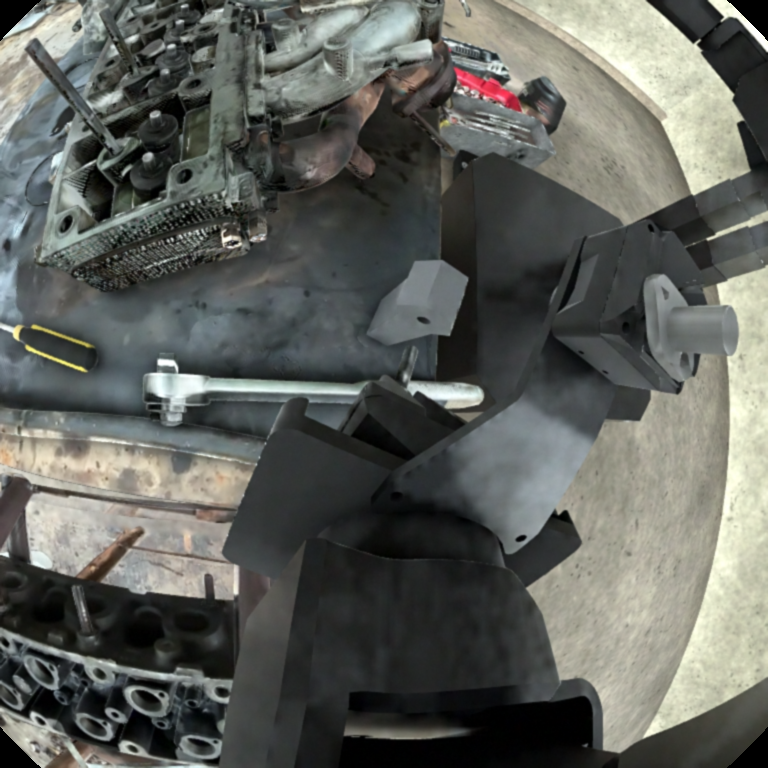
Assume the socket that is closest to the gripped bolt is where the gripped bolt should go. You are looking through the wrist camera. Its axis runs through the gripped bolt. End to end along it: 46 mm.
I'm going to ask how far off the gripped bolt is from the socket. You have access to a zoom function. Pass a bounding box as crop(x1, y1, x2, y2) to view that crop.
crop(360, 280, 480, 400)
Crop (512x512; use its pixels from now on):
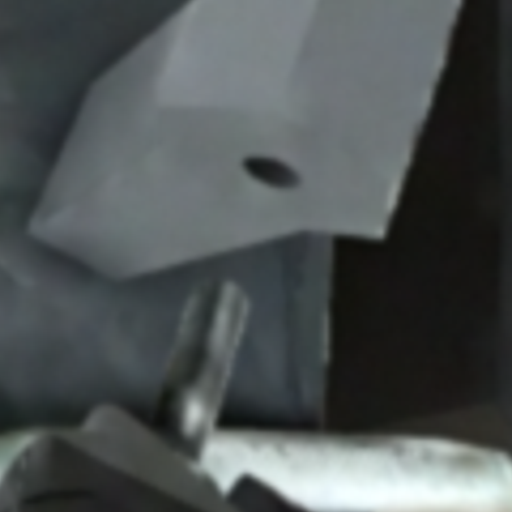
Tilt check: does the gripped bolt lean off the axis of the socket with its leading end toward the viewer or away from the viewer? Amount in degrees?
away, 25 degrees
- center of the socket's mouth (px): (272, 172)
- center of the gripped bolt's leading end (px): (220, 298)
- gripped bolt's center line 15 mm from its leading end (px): (195, 379)
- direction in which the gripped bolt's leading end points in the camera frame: [0.26, -0.75, 0.60]
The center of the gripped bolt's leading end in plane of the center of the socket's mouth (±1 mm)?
no
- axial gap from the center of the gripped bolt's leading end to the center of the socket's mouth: 18.5 mm
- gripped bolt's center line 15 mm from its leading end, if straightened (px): (180, 398)
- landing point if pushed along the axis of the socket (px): (266, 181)
